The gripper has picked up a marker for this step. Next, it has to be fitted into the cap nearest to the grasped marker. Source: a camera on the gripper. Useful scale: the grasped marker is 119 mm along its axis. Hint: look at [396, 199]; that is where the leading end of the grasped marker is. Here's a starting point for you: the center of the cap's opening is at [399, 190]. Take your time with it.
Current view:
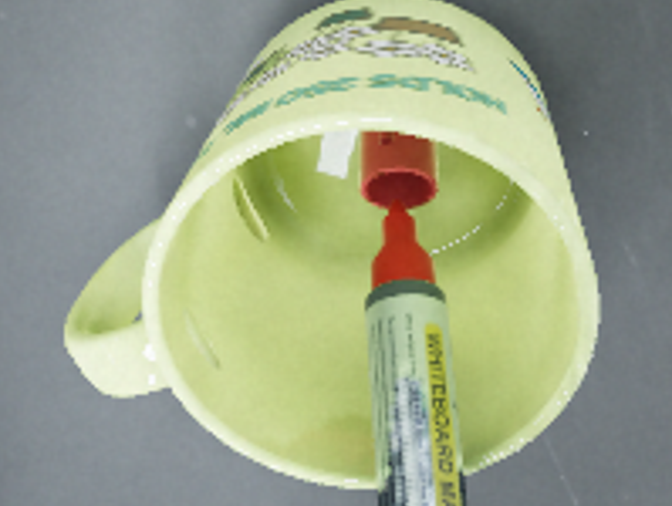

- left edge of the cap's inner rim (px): [365, 190]
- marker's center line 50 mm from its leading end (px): [413, 395]
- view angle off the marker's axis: 55.8°
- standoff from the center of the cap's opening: 1.6 mm
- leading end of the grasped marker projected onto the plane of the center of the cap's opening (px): [396, 193]
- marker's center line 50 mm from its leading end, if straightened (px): [400, 397]
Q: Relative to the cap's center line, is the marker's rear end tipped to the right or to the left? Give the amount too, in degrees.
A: right, 3.1°
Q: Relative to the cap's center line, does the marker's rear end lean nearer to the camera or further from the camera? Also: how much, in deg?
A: nearer, 0.8°
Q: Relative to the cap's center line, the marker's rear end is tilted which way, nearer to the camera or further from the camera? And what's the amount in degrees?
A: nearer, 0.8°
